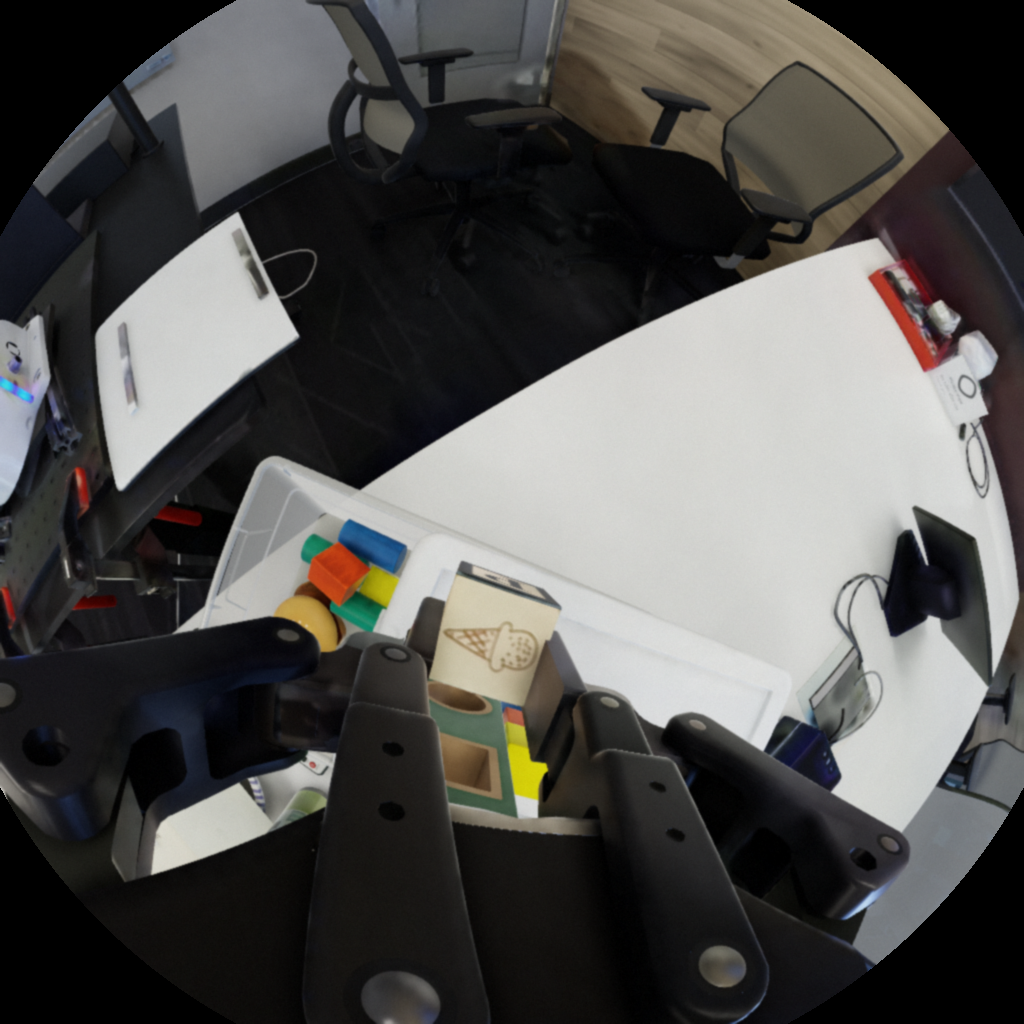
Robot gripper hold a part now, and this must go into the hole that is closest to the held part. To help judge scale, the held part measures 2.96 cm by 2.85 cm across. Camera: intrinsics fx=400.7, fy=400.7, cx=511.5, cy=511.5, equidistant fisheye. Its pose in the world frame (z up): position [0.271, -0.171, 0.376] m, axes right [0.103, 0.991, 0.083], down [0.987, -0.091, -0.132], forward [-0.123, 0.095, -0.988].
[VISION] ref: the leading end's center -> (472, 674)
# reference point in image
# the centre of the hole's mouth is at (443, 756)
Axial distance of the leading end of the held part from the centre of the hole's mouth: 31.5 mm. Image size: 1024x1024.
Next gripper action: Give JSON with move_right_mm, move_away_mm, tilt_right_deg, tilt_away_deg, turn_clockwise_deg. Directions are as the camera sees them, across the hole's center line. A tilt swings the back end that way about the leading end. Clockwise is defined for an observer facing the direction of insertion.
{"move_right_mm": -0.5, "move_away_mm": 2.8, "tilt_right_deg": -2, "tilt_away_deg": 6, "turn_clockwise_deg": 3}
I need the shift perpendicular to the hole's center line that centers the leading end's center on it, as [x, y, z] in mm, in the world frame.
[-0.1, -0.3, -2.9]
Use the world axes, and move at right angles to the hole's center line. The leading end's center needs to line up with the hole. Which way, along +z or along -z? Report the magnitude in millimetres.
-z, 2.9 mm
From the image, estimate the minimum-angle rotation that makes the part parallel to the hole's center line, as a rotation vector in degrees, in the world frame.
[-2, -5, 1]
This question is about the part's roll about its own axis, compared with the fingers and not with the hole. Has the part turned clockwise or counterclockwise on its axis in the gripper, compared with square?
clockwise
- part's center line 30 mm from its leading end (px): (506, 584)
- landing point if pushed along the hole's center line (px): (444, 760)
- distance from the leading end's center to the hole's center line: 2.9 mm
